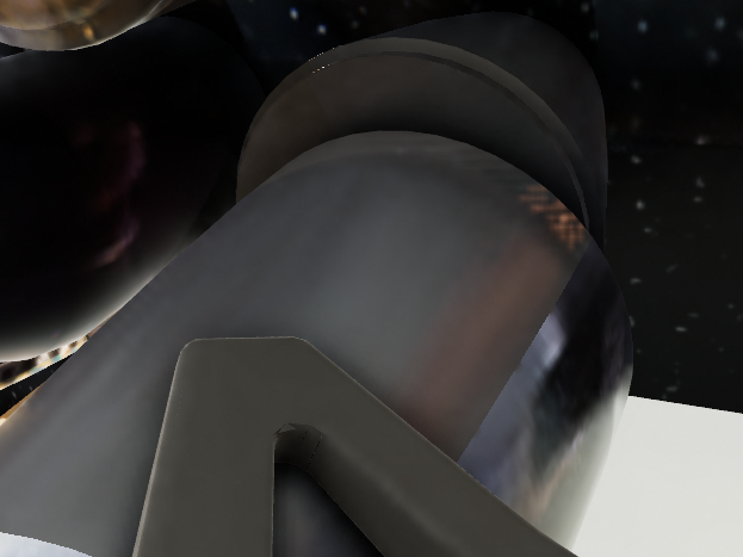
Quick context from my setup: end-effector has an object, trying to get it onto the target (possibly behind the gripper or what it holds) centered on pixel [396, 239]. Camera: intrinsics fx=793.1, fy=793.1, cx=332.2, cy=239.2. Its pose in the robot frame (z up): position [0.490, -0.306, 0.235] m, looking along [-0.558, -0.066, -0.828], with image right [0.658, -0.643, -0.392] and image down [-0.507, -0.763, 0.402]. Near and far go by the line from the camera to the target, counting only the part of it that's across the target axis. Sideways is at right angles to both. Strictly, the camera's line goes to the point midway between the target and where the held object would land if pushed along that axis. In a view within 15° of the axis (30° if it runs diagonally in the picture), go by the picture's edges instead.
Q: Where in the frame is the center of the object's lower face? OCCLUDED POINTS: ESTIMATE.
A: [411, 332]

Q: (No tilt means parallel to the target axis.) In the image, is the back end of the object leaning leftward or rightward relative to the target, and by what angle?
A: Leftward, 2°

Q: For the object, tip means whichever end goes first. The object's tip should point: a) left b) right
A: a

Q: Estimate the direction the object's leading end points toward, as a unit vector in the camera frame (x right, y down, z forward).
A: [0.43, -0.39, 0.82]

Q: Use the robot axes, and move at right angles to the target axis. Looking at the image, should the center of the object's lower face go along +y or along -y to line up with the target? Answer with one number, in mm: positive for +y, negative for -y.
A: 16.0

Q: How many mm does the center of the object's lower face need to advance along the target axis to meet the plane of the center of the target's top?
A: 10.1 mm

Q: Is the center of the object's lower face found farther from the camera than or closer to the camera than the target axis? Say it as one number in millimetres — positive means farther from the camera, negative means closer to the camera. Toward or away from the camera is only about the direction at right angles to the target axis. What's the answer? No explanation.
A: 10.2

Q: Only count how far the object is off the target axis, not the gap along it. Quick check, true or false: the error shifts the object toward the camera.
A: False

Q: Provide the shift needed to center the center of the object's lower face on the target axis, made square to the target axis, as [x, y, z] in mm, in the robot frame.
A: [5.6, 16.0, 0.0]

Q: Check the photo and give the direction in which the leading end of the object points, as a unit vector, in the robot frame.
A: [0.02, -0.03, -1.00]

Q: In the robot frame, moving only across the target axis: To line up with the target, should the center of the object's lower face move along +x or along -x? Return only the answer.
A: +x

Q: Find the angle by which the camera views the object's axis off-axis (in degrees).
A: 37 degrees

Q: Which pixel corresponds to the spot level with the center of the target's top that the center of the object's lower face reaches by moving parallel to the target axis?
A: [426, 309]

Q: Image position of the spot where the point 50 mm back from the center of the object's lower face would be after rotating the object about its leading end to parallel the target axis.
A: [309, 497]

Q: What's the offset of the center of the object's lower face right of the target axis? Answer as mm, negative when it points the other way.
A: 13.5
